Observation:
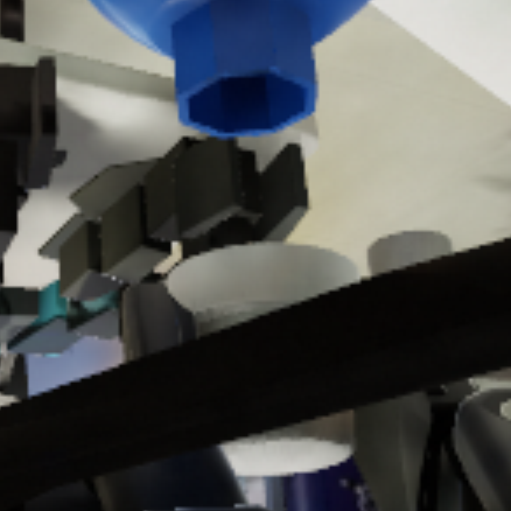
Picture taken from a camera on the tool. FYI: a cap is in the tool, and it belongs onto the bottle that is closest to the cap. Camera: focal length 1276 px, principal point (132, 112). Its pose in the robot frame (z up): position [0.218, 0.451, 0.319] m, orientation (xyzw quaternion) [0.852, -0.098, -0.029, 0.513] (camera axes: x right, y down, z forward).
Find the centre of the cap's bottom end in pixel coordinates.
(262, 276)

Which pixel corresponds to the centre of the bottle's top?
(247, 104)

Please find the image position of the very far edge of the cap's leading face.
(265, 307)

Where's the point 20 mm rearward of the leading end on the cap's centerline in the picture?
(275, 430)

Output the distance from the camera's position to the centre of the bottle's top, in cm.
17.2 cm

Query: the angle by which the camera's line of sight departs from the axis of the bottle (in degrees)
62°

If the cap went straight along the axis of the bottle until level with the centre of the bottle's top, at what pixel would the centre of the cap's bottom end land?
(246, 124)

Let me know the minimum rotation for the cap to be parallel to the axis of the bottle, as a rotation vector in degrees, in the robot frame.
[0, 1, 0]

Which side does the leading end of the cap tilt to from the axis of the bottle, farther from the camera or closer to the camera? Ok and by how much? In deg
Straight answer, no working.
0°

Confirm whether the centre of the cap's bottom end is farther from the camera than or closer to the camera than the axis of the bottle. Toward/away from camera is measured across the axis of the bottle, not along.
farther

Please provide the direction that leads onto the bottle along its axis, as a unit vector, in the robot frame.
[0.00, 0.00, -1.00]

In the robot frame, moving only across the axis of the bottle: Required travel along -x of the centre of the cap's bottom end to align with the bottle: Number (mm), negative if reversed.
-1
